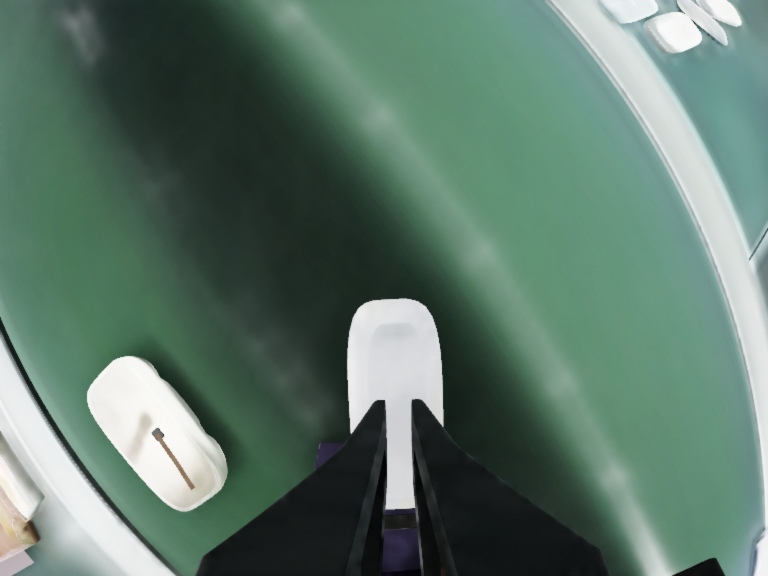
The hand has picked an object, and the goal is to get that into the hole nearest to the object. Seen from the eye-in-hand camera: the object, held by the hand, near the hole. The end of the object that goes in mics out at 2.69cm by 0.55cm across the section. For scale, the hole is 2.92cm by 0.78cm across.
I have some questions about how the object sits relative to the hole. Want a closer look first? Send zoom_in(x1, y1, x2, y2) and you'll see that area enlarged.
zoom_in(190, 176, 590, 576)
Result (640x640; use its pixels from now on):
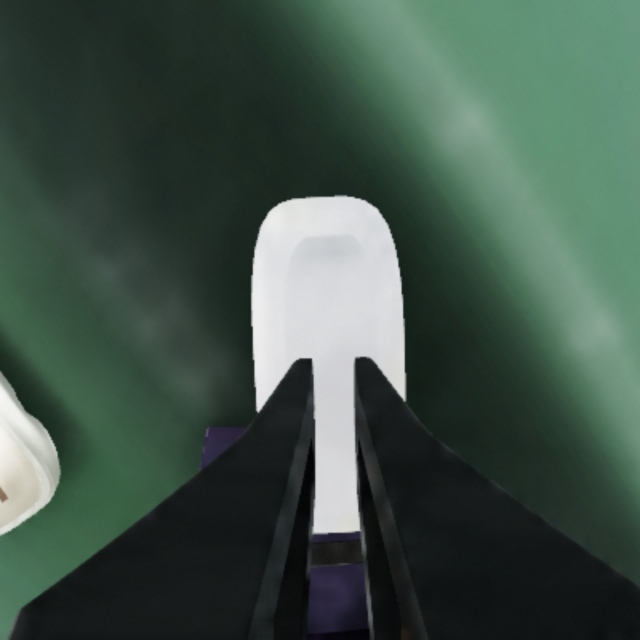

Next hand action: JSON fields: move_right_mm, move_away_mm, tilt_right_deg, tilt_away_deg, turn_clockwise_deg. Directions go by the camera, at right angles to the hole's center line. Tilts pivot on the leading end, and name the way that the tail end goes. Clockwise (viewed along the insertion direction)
{"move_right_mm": 0.5, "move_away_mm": -3.0, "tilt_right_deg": 1, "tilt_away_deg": -4, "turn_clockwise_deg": -5}

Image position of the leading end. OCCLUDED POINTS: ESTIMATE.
[334, 530]

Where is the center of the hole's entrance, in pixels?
[337, 552]

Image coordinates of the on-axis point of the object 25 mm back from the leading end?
[331, 422]

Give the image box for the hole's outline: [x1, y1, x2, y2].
[265, 537, 407, 566]

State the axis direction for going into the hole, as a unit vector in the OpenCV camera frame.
[0.03, 1.00, 0.03]

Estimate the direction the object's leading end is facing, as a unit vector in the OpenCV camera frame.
[0.03, 1.00, -0.05]

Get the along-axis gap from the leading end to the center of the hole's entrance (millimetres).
3.9 mm

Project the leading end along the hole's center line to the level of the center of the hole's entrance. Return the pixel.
[334, 544]

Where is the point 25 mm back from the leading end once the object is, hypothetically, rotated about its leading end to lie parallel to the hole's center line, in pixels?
[333, 426]

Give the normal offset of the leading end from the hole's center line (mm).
3.0 mm
